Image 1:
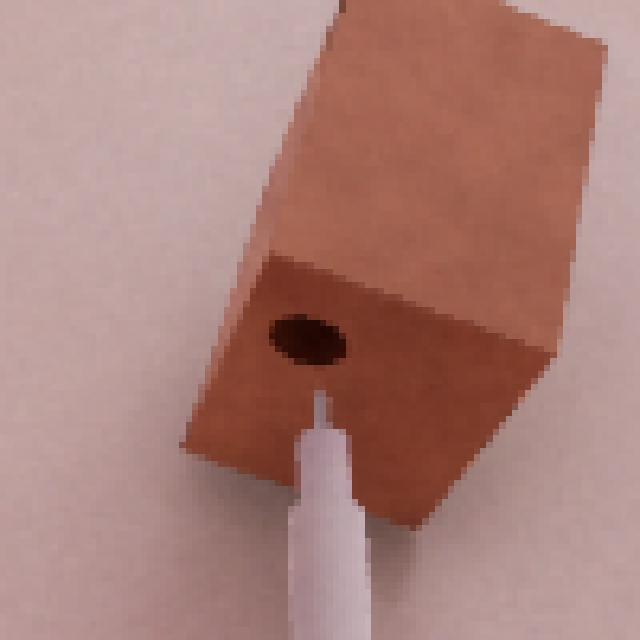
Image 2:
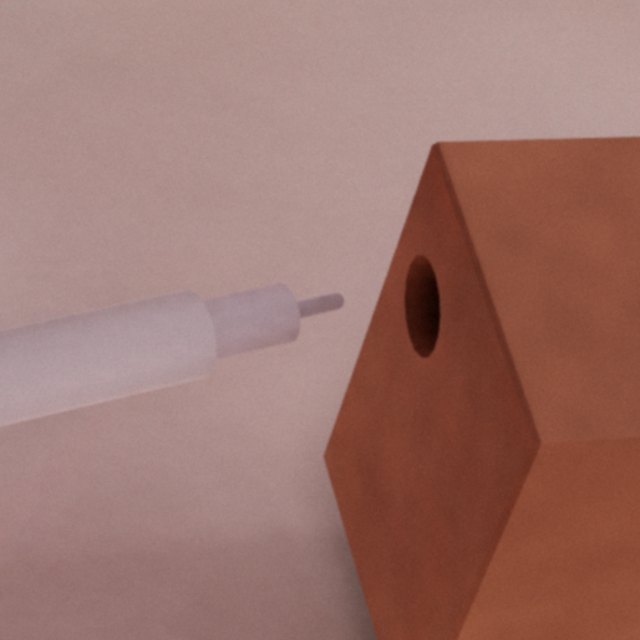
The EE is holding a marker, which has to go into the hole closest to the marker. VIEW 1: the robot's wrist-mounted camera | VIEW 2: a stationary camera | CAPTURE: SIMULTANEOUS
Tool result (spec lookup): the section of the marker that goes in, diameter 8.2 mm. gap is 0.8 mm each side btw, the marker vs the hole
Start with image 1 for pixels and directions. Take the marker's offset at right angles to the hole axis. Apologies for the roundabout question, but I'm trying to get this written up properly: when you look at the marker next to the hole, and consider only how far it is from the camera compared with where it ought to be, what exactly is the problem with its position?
It's too close to the camera

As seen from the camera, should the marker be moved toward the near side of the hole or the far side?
far

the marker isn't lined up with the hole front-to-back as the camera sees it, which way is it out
forward, toward the camera

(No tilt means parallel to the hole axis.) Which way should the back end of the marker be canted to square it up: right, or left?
It should be canted left.

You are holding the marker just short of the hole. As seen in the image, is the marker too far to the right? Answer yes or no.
Yes
